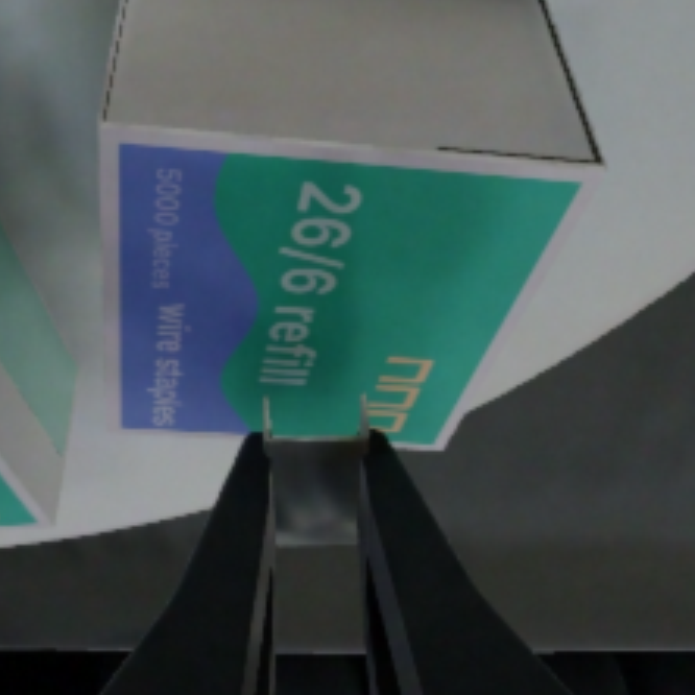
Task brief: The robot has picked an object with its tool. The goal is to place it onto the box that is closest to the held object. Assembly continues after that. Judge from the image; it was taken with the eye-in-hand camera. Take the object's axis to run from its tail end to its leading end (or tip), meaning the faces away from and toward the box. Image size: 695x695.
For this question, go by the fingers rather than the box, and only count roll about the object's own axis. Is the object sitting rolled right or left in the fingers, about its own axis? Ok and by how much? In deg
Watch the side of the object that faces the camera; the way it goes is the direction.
0°

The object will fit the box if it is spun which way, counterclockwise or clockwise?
clockwise

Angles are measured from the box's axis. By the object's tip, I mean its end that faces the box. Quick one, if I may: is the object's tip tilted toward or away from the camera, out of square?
Away

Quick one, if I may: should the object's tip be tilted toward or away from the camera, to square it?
Toward

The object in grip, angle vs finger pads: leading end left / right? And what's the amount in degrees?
0°

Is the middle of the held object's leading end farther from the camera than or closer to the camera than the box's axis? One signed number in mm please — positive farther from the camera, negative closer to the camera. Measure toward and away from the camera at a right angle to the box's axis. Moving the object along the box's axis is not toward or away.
14.4

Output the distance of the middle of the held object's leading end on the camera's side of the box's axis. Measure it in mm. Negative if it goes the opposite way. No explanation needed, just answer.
-14.4
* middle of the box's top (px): (310, 326)
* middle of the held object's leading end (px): (314, 454)
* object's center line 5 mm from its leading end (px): (316, 490)
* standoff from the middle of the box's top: 10.6 mm
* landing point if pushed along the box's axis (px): (312, 383)
